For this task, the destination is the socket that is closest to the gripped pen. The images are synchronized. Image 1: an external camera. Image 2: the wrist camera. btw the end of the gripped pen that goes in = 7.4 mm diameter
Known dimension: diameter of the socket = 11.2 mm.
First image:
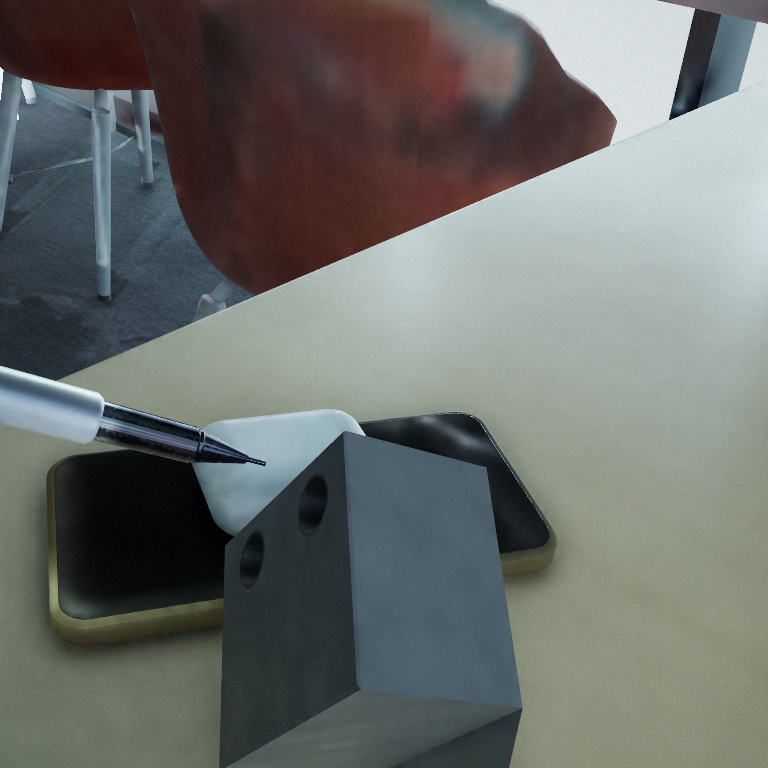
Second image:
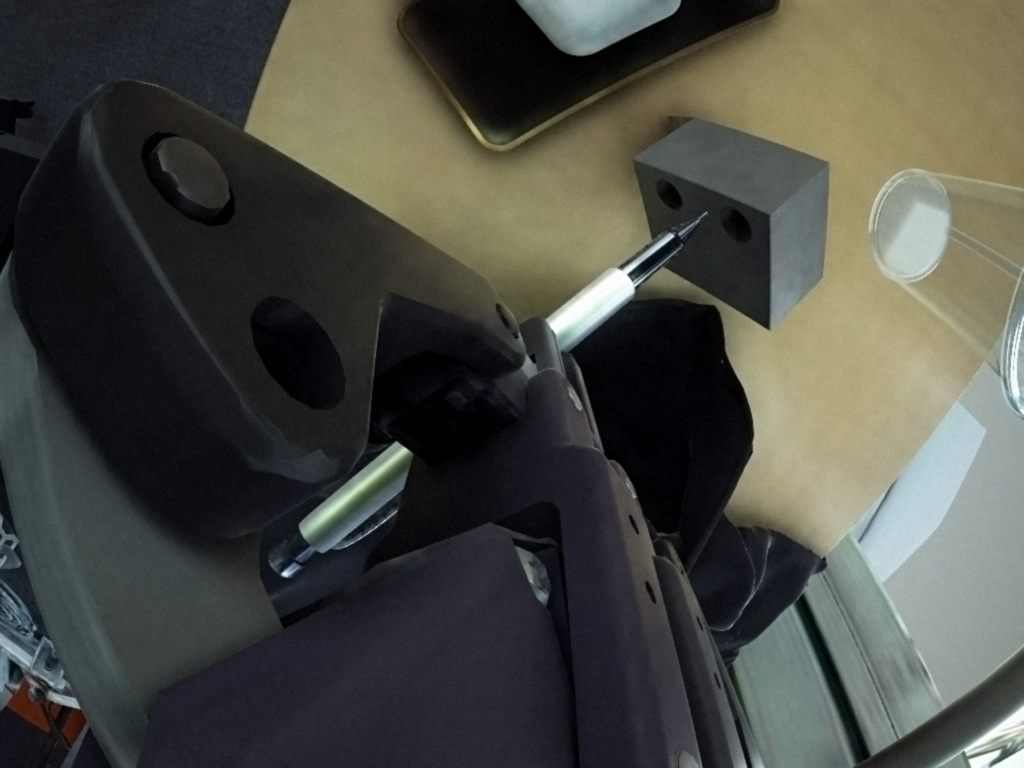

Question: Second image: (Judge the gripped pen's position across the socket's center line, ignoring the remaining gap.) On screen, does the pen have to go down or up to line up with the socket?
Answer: Down

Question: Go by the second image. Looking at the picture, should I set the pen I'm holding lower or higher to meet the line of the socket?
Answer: lower

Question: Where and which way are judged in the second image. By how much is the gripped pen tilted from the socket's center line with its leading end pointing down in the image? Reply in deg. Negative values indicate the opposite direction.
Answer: -1

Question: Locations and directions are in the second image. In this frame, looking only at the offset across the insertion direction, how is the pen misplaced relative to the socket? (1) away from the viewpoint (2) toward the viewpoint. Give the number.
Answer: 2

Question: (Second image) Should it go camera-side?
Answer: No.

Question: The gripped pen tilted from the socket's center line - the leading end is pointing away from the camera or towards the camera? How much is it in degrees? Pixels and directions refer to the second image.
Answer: Away, 1 degree

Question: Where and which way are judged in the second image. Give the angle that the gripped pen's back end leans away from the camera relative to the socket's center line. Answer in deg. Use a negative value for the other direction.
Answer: -1
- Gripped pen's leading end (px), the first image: [265, 463]
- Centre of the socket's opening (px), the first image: [312, 504]
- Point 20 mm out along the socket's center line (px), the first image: [217, 483]
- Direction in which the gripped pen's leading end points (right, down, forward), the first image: [0.83, 0.27, 0.48]
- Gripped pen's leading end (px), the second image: [706, 213]
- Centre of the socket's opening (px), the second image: [735, 224]
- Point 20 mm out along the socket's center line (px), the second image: [692, 260]
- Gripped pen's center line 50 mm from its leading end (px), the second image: [578, 318]
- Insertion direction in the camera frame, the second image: [0.77, -0.62, 0.11]
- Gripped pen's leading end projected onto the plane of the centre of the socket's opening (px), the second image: [725, 198]
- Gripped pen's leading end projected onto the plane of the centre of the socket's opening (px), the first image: [304, 472]

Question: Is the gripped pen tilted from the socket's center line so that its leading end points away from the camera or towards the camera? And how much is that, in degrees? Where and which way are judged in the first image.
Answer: Away, 1 degree
